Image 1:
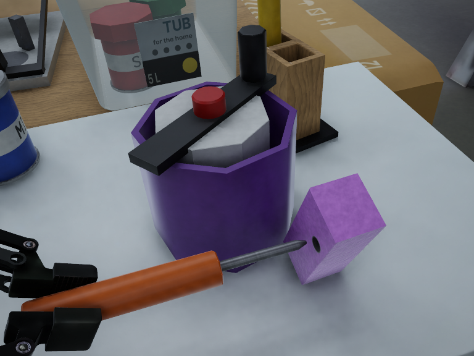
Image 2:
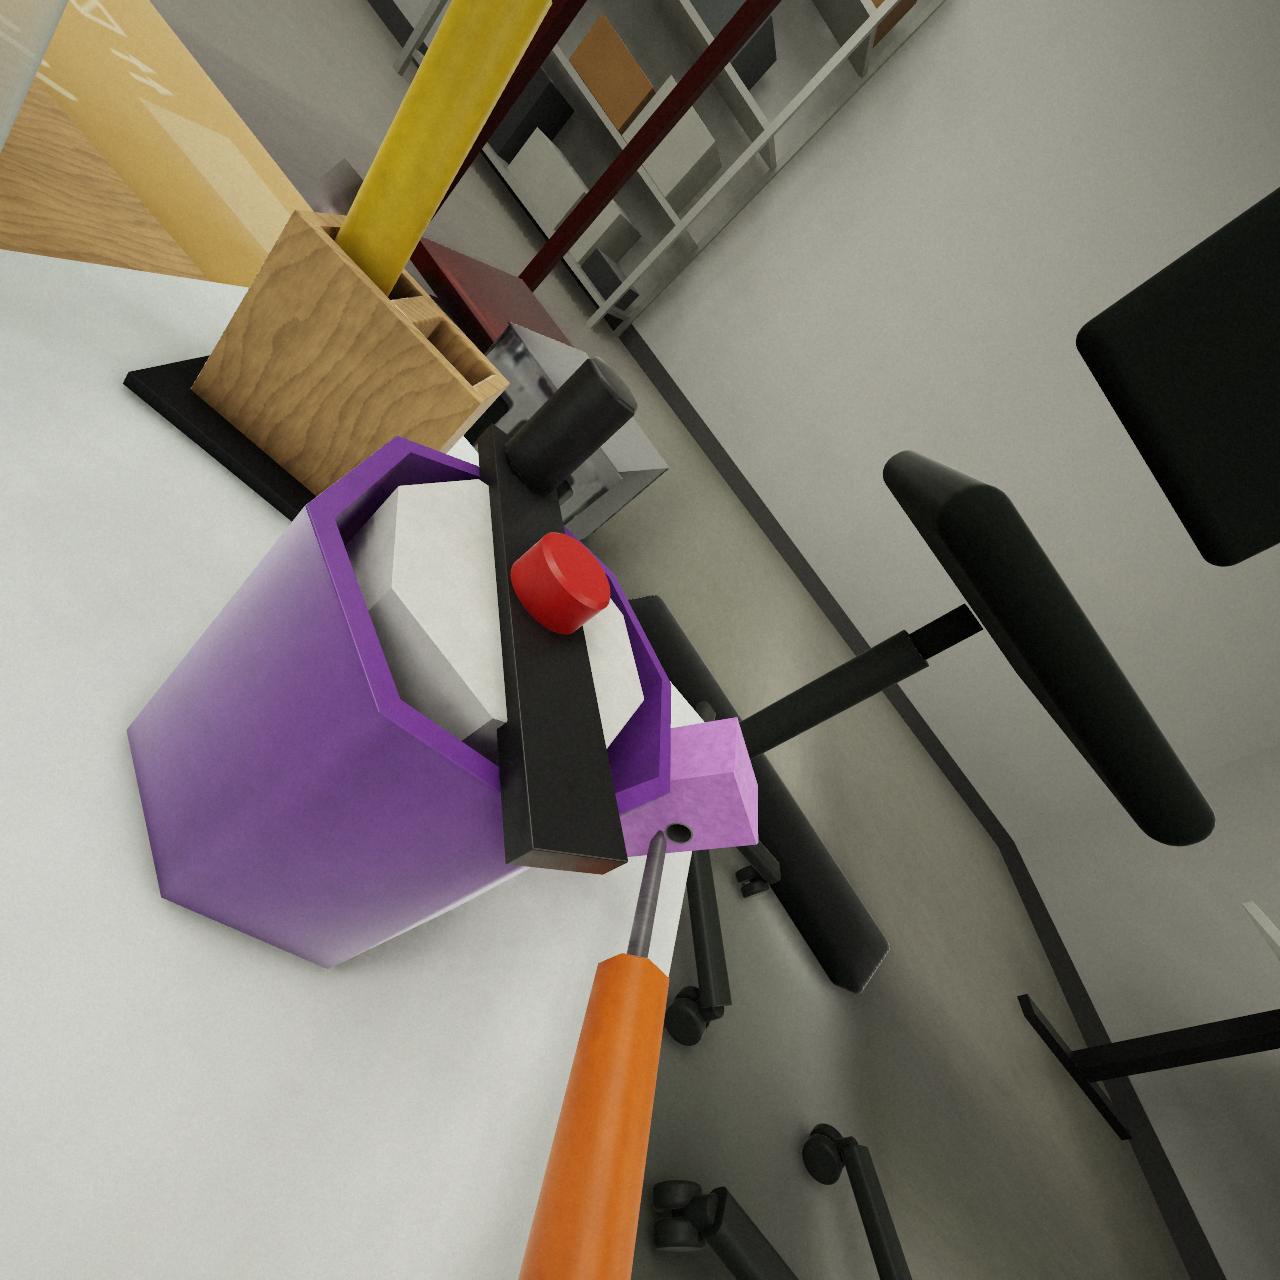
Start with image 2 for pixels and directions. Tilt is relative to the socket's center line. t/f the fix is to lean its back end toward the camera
false
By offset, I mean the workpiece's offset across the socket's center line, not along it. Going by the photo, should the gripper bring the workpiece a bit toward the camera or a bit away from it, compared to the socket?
A bit away from the camera, 2 mm.
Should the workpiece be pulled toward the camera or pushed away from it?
pushed
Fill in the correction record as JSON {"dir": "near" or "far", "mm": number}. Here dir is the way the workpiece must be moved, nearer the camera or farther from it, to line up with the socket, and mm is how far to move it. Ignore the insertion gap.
{"dir": "far", "mm": 2}
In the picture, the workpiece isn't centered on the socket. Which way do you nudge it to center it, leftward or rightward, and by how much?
Rightward, 5 mm
